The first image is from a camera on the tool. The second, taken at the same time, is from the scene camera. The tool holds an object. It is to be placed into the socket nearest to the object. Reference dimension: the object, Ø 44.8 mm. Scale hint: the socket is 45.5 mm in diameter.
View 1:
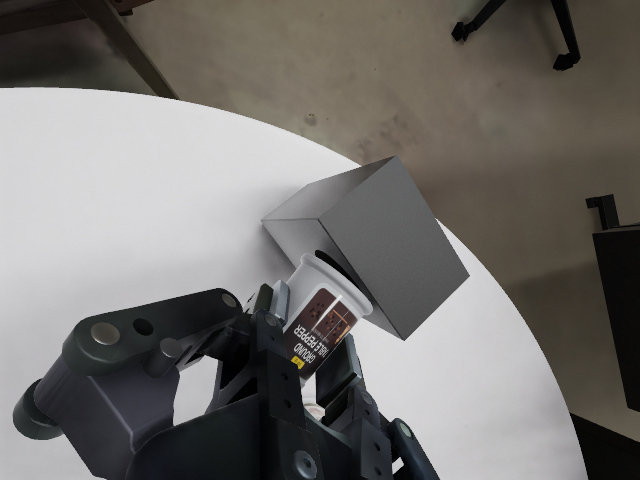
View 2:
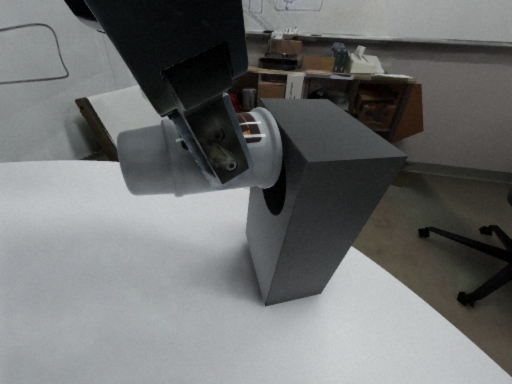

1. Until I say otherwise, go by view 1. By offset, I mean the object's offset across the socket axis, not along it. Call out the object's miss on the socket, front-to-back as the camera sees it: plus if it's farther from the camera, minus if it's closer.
-17.2 mm
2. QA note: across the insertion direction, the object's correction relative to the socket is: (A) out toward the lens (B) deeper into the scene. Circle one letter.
B
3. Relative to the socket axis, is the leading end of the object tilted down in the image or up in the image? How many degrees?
Up, 9°
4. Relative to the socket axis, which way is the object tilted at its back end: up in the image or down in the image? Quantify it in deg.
Down, 9°
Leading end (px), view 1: (338, 281)
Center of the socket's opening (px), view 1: (341, 281)
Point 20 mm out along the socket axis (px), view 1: (314, 305)
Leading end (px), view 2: (263, 149)
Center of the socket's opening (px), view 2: (271, 177)
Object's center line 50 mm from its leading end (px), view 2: (171, 160)
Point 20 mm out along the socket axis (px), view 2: (238, 180)
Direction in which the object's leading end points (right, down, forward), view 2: [0.91, -0.19, 0.37]
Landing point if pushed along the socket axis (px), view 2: (271, 148)
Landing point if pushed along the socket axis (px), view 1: (345, 275)
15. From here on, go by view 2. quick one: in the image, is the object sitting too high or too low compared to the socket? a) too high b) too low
a
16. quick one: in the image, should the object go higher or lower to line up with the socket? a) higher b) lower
b
